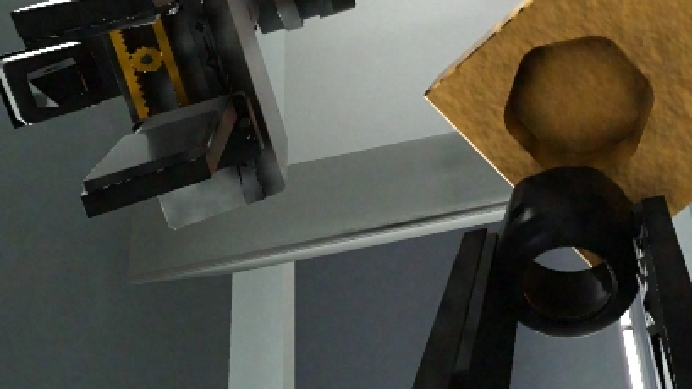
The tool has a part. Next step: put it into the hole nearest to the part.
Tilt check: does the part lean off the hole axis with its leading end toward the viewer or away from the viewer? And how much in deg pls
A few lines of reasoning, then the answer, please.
If it were straight, the part would be seen about 30° from end-on
It's seen about 36° from end-on
Its tail end leans 36 - 30 = 6° away from the viewer, so its leading end points toward the viewer
Answer: toward, 6°
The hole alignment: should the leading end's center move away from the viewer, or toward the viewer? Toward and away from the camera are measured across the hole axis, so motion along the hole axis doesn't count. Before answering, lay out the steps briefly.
Leading end at (569, 222), hole at (579, 107)
Gap along the axis ≈ 10.6 mm
Pushed straight in, it lands at (570, 204)
Its miss has a component of 97.0 px away from the viewer
Scale that way ≈ 3.06 px/mm
Offset = 97.0 / 3.06 = 31.7 mm
Answer: toward
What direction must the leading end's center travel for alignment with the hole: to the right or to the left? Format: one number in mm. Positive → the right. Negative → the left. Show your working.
Leading end at (569, 222), hole at (579, 107)
Gap along the axis ≈ 10.6 mm
Pushed straight in, it lands at (570, 204)
Its miss has a component of 7.8 px to the left
Scale that way ≈ 3.26 px/mm
Offset = 7.8 / 3.26 = 2.4 mm
Answer: +2.4
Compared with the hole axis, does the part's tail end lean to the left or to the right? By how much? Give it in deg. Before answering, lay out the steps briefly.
Leading end at (569, 222)
20 mm back along its center line: (568, 269)
If it were straight, that would be at (568, 263)
The difference has a component of 0.2 px to the left
At about 3.83 px/mm, that's 0.2 / 3.83 = 0.1 mm
Its tail end leans asin(0.1 / 20) = 0° that way
Answer: 0°
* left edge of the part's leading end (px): (504, 222)
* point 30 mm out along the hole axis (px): (579, 148)
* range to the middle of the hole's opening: 18.3 cm
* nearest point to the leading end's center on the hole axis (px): (579, 120)
